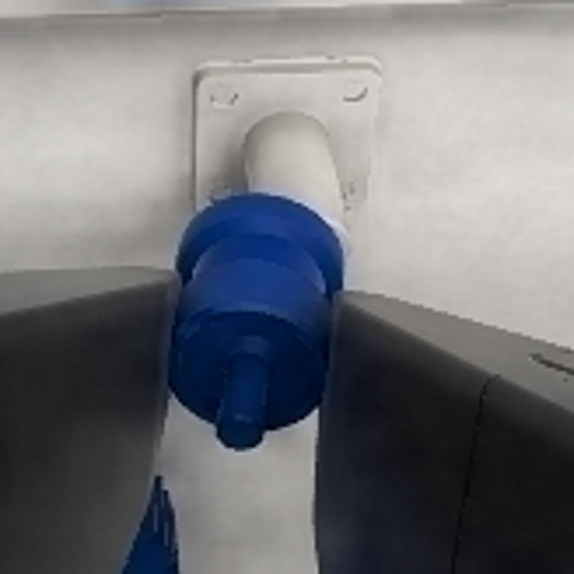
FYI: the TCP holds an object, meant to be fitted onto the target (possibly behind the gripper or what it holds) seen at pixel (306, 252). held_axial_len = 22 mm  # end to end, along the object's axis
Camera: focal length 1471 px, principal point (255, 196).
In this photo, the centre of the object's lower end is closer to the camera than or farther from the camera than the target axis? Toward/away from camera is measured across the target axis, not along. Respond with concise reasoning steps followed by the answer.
Leading end at (261, 259), target at (306, 252)
Gap along the axis ≈ 5.0 mm
Pushed straight on, it lands at (254, 219)
Its miss has a component of 41.9 px closer to the camera
Scale that way ≈ 8.08 px/mm
Offset = 41.9 / 8.08 = 5.2 mm
=> closer
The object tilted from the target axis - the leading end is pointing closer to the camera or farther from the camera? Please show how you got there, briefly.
Leading end at (261, 259)
20 mm back along its center line: (241, 420)
If it were straight, that would be at (292, 446)
The difference has a component of 28.4 px closer to the camera
At about 8.46 px/mm, that's 28.4 / 8.46 = 3.4 mm
Its tail end leans asin(3.4 / 20) = 10° that way, so its leading end points farther from the camera
=> farther
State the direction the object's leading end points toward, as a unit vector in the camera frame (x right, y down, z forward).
[0.08, -0.56, 0.83]
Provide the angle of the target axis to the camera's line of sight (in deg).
45°
